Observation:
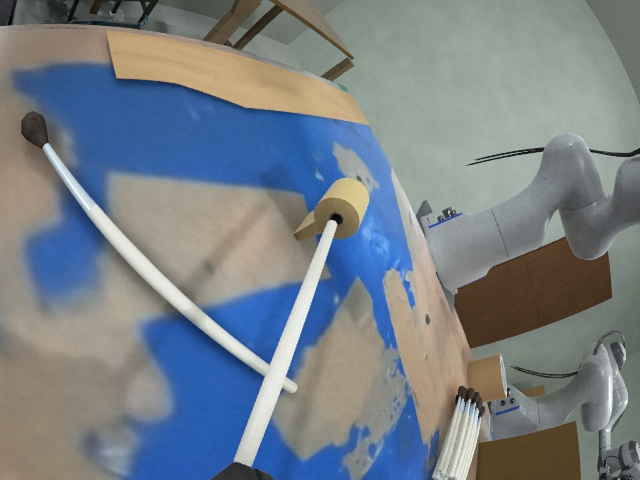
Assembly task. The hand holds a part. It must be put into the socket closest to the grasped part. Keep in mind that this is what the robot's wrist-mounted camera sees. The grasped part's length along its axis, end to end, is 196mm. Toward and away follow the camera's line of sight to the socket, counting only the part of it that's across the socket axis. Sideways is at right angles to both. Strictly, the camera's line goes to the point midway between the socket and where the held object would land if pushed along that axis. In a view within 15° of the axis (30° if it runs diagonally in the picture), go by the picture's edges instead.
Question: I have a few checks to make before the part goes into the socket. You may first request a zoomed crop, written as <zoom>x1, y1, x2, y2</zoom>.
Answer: <zoom>280, 170, 380, 270</zoom>
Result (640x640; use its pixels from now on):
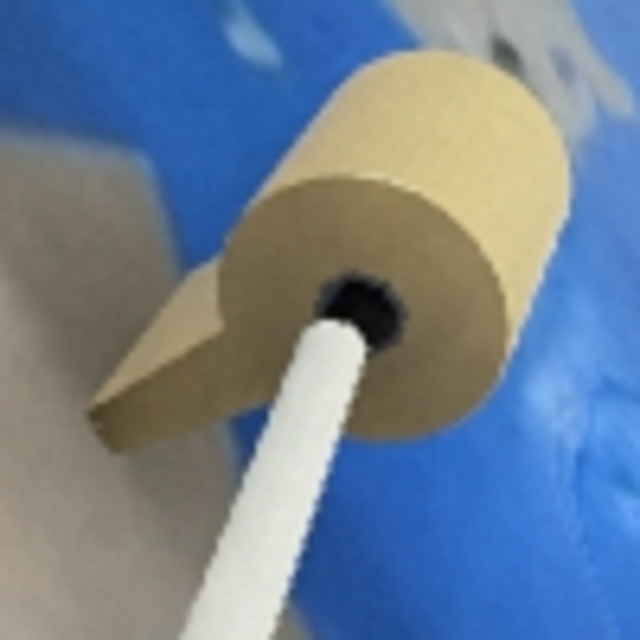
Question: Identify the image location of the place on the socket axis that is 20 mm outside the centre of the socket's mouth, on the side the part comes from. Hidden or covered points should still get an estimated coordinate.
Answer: (302, 415)
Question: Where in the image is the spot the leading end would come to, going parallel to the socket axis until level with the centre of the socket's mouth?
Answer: (361, 296)
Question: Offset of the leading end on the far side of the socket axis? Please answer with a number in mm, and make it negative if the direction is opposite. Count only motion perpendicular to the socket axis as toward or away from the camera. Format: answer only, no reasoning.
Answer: -2
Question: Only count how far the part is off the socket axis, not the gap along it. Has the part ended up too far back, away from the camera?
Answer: No
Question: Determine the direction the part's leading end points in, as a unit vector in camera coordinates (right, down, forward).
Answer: [0.23, -0.59, 0.78]
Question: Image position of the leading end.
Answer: (335, 342)
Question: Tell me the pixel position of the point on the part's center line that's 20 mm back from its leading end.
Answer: (290, 465)
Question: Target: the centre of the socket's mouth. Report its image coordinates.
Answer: (360, 314)
